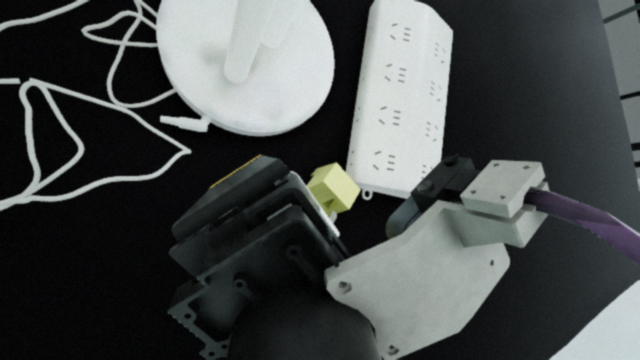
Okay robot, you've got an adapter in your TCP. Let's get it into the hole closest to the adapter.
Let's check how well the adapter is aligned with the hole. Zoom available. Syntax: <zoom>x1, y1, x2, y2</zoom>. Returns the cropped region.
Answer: <zoom>280, 140, 380, 240</zoom>
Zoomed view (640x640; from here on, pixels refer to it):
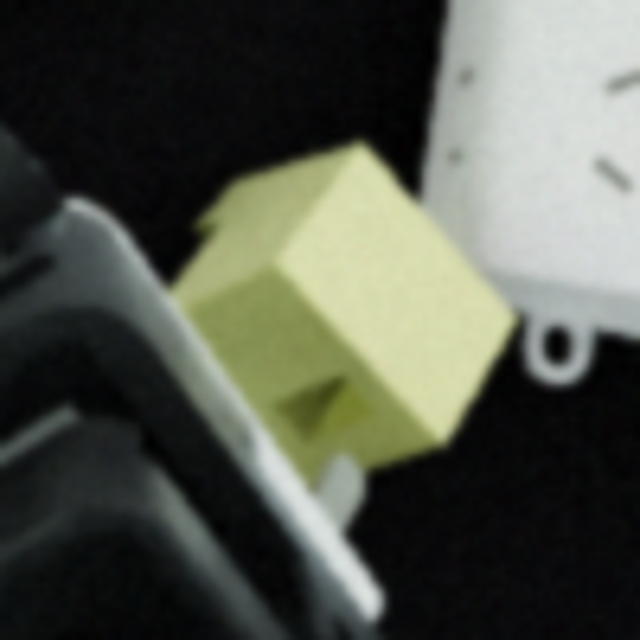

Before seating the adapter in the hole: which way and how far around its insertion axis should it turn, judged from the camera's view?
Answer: counterclockwise 12°

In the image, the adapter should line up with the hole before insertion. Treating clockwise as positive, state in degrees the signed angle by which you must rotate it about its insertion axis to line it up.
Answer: -12°

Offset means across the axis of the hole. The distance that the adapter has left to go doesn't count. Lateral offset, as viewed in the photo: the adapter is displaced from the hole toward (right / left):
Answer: Right

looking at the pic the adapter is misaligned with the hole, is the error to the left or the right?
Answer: to the right
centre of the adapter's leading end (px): [313, 472]
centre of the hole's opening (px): [324, 409]
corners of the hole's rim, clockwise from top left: [271, 404], [342, 374], [379, 414], [307, 442]
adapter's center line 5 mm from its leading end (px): [297, 500]
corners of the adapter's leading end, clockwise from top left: [258, 462], [343, 447], [369, 483], [284, 496]
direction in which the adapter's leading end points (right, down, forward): [0.41, -0.61, 0.68]
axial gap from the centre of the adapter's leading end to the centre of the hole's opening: 9.3 mm
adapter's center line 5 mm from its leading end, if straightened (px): [295, 500]
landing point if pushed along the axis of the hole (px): [344, 422]
